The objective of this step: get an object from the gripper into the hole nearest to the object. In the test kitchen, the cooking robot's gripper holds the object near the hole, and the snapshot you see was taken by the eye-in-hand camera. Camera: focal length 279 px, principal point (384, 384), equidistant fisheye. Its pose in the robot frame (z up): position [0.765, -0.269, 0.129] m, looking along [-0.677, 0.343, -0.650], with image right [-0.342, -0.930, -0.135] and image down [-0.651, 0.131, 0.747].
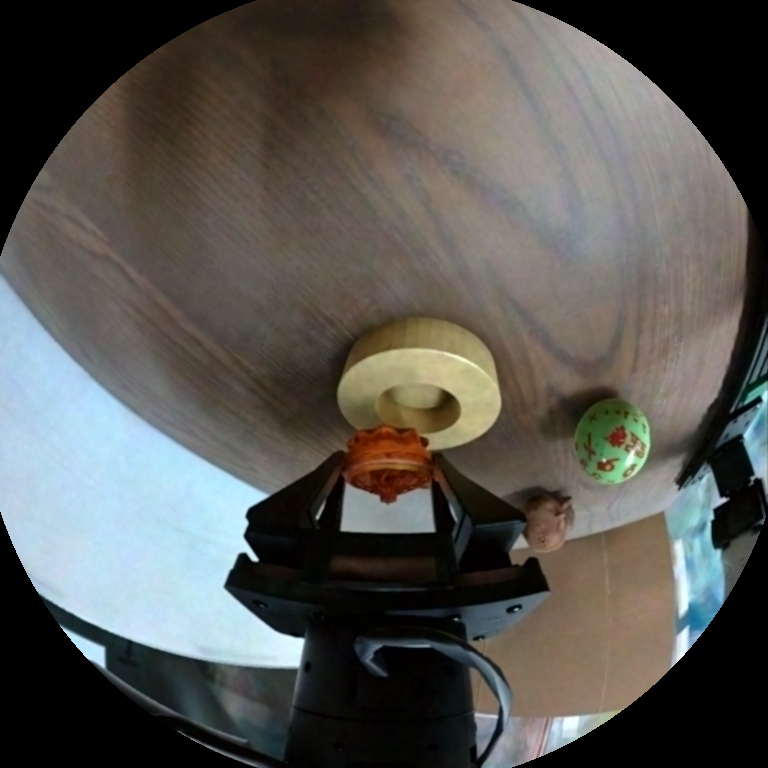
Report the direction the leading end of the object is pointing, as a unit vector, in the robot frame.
[0.10, 0.11, -0.99]
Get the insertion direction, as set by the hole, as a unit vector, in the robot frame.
[0.00, 0.00, -1.00]
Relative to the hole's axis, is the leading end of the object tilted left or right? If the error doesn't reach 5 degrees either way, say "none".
left
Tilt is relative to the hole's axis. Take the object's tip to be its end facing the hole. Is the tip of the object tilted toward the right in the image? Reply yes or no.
no
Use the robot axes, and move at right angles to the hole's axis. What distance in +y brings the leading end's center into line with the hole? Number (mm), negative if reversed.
-17.8
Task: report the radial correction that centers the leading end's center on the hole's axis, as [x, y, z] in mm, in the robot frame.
[1.4, -17.8, 0.0]
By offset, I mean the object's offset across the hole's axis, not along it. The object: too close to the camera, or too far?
Too far
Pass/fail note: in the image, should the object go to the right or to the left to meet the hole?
To the right
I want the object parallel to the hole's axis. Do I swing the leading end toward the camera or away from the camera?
away
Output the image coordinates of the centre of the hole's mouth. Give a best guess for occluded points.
(418, 411)
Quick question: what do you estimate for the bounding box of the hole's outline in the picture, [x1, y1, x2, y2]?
[375, 382, 461, 434]
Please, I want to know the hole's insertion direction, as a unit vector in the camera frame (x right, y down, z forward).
[0.14, -0.75, 0.65]
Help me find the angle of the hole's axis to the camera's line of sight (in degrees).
54 degrees
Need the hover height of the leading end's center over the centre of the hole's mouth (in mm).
21.3 mm
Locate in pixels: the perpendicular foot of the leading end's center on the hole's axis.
(415, 441)
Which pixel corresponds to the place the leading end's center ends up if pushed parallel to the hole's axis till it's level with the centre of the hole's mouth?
(392, 415)
